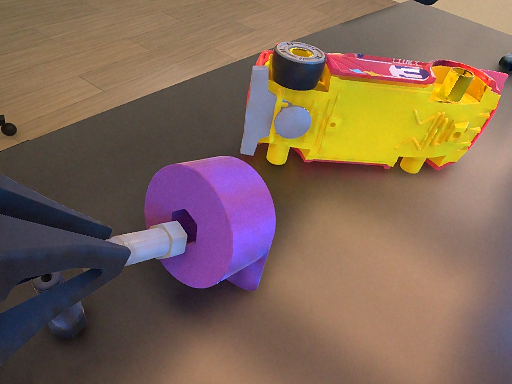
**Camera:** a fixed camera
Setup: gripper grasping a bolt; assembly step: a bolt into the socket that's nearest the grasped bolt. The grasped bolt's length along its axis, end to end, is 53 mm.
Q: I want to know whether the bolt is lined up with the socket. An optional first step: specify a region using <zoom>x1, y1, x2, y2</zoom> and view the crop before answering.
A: <zoom>80, 200, 190, 310</zoom>
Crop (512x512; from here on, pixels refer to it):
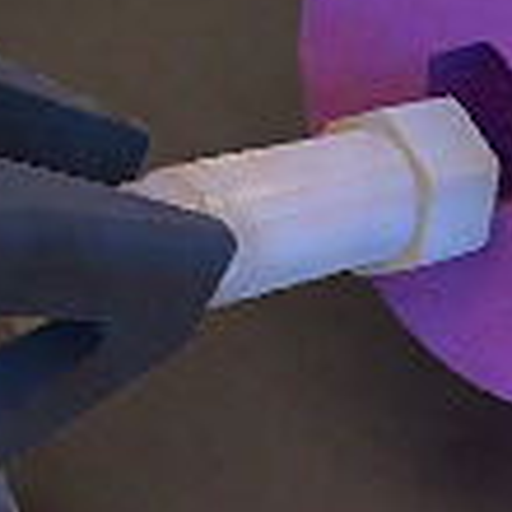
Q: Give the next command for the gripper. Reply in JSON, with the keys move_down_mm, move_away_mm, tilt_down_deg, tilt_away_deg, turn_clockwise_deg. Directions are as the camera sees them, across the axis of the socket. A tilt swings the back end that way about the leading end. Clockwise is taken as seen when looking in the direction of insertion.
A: {"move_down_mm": -3.6, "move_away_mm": -7.2, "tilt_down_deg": 5, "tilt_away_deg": 7, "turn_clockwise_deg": 0}
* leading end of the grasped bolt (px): (438, 177)
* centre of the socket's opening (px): (482, 129)
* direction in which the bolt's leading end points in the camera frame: [0.54, -0.07, 0.84]
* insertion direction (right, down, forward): [0.60, -0.19, 0.78]
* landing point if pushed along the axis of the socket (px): (457, 170)
